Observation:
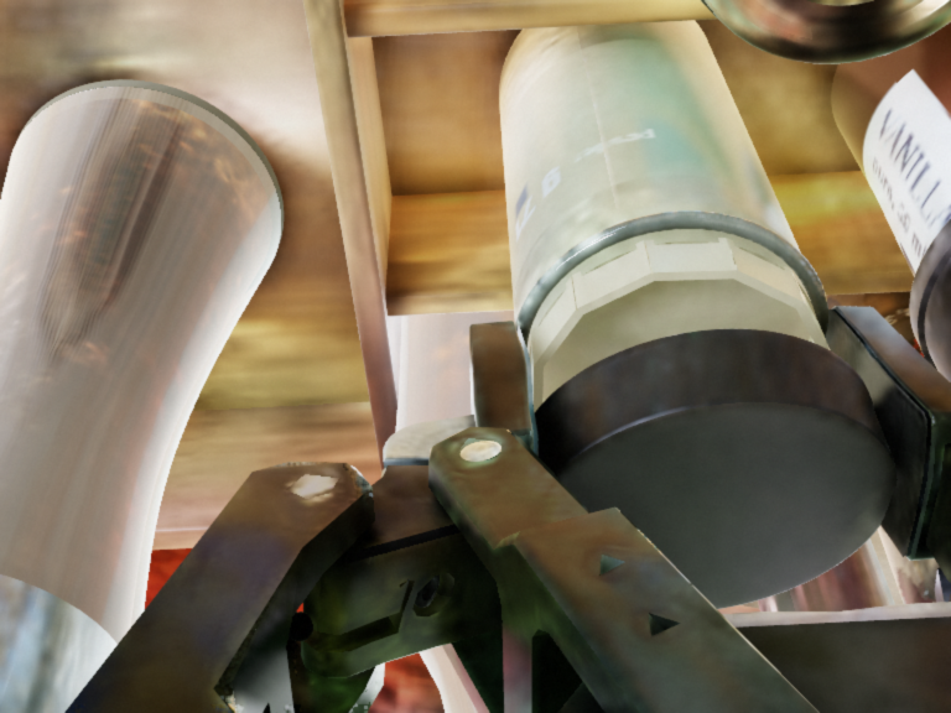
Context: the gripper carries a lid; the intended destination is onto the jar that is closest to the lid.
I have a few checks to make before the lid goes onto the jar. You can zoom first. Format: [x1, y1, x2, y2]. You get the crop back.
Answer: [401, 50, 951, 600]
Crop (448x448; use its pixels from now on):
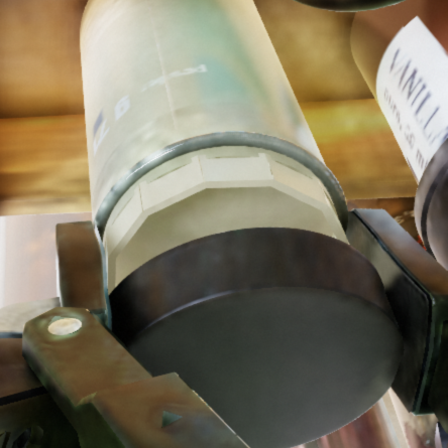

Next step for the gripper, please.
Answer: Swing the lid's rear end 8° closer to the camera, pivoting on its leading end. Shift the lid 3 mm closer to the camera. Then push it straight on.
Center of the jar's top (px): x=226, y=277
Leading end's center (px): x=236, y=326
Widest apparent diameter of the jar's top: 246 px
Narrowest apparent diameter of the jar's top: 178 px
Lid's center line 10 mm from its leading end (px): x=248, y=374
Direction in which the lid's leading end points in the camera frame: [-0.06, -0.74, 0.67]
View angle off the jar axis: 43°
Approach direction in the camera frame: [-0.01, -0.64, 0.77]
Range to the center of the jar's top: 16.3 cm
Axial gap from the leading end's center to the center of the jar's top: 10 mm
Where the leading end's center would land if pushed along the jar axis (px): x=227, y=288
